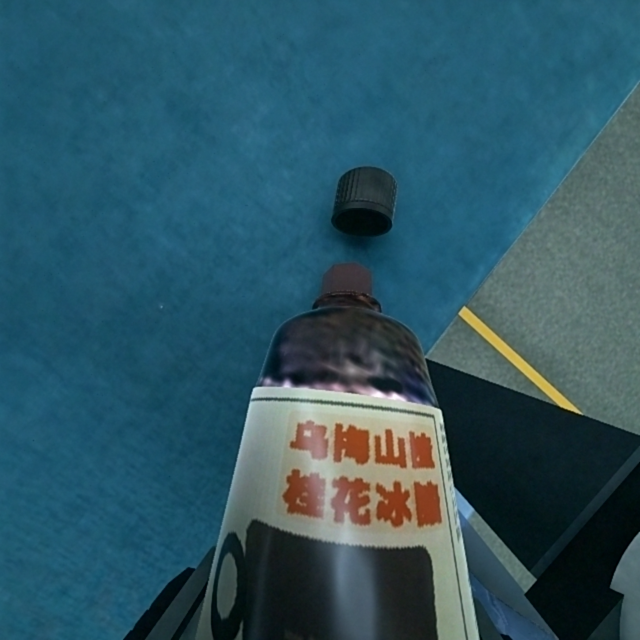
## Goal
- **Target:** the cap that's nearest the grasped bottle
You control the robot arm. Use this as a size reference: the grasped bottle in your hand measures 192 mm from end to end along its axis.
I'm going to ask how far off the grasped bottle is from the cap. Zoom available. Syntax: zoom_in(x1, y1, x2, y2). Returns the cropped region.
zoom_in(190, 110, 520, 440)
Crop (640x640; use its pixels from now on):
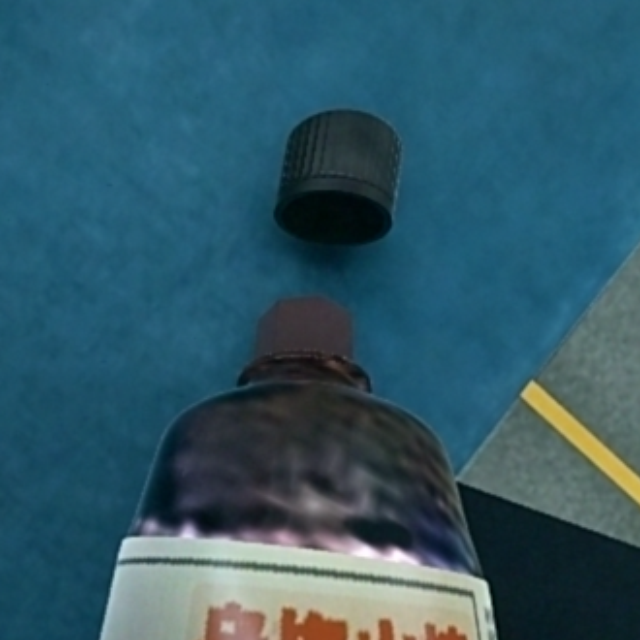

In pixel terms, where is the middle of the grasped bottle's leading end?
[305, 328]

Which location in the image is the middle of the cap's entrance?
[331, 222]

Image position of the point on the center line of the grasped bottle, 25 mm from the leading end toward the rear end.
[302, 415]

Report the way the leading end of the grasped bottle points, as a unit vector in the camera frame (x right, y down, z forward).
[0.09, -0.88, 0.46]

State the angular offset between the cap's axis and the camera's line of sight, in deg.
63.7 degrees

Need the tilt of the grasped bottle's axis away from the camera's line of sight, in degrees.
51.1 degrees

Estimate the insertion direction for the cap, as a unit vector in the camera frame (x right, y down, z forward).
[0.15, -0.99, 0.00]

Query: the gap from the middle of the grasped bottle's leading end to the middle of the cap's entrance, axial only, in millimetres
29.1 mm

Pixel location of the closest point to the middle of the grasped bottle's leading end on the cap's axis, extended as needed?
[315, 331]

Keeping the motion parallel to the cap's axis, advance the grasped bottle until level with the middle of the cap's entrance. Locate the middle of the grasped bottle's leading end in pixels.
[322, 217]

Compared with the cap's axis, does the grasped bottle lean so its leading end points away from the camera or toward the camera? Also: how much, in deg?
away, 26.7 degrees

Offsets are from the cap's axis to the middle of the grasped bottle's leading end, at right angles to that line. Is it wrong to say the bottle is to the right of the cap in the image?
Yes

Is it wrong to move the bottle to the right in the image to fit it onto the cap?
No

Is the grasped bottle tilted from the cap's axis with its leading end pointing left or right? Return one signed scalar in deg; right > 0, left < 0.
-5.4

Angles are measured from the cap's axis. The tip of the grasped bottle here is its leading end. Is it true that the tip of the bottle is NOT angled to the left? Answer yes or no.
no
